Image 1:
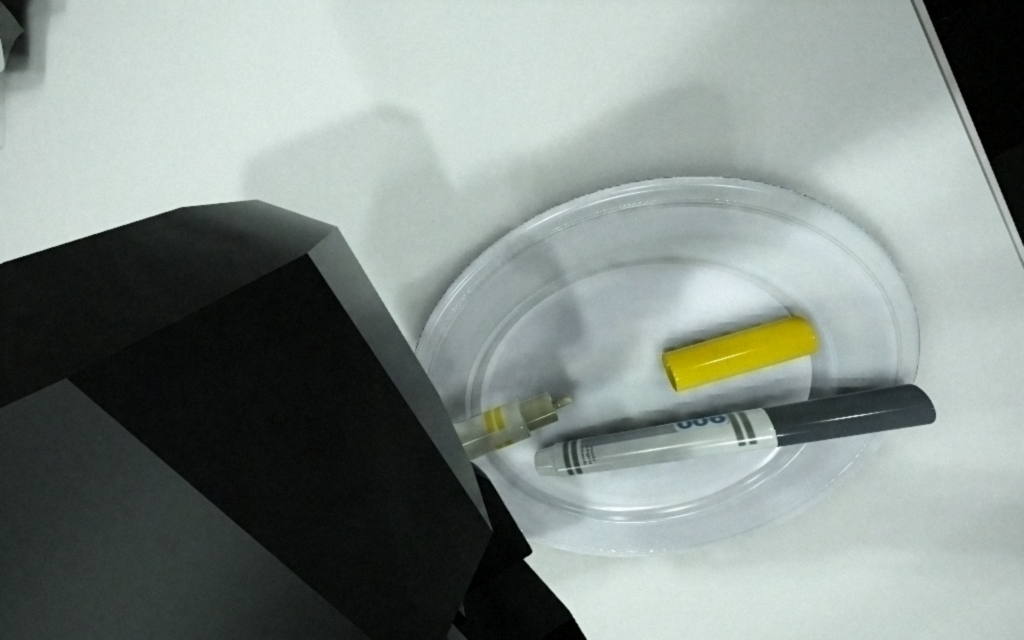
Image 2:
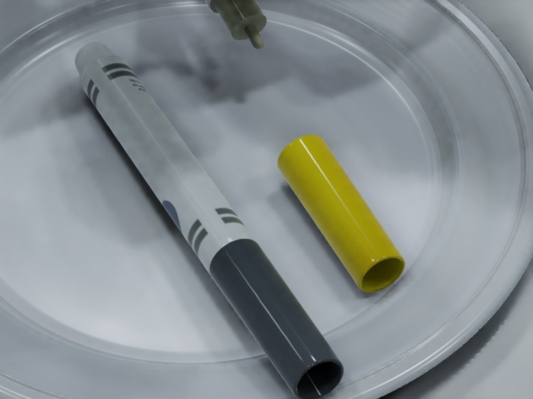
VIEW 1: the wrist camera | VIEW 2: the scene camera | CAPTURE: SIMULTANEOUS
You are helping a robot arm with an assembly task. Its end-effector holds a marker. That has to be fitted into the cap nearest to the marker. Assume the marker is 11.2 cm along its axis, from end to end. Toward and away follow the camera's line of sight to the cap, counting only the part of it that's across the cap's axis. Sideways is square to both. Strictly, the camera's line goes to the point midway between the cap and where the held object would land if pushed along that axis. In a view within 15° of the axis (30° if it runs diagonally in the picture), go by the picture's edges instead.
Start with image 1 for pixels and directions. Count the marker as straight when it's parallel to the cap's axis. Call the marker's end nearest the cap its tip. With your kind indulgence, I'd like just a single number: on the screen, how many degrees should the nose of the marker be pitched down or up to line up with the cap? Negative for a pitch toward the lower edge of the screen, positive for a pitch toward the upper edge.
-5°

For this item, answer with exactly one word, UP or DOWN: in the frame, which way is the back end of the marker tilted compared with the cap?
DOWN

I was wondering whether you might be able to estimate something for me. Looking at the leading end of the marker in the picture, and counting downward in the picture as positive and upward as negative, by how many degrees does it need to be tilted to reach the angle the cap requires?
+5°

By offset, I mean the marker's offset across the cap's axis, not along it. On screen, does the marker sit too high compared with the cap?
Yes

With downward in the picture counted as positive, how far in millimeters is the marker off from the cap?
-0.7 mm

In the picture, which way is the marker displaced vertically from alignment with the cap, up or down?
Up

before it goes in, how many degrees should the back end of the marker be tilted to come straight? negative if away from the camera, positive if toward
-7°

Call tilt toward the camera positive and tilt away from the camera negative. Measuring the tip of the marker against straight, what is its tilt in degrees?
-7°

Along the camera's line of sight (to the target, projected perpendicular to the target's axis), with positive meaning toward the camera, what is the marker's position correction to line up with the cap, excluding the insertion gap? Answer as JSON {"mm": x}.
{"mm": -7.8}

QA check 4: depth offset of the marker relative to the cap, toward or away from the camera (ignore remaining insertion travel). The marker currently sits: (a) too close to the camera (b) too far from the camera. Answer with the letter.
a
